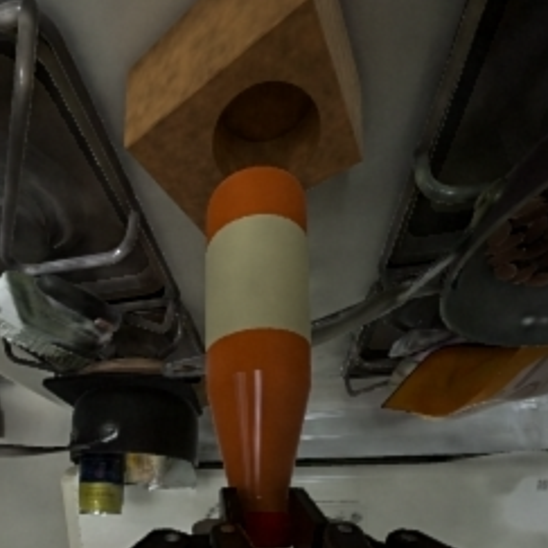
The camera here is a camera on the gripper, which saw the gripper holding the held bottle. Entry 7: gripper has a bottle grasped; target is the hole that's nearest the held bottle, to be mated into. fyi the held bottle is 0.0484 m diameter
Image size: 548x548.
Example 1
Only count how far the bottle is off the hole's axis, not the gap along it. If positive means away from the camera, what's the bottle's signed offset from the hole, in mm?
+9.3 mm
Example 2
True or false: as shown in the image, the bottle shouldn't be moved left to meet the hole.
True
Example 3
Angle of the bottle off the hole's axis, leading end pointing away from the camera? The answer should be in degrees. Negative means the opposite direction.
1
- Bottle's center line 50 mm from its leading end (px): (256, 305)
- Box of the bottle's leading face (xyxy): [208, 163, 303, 243]
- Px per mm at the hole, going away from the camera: 2.1
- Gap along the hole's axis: 23.7 mm
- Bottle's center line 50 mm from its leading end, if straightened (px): (255, 306)
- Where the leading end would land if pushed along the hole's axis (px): (255, 163)
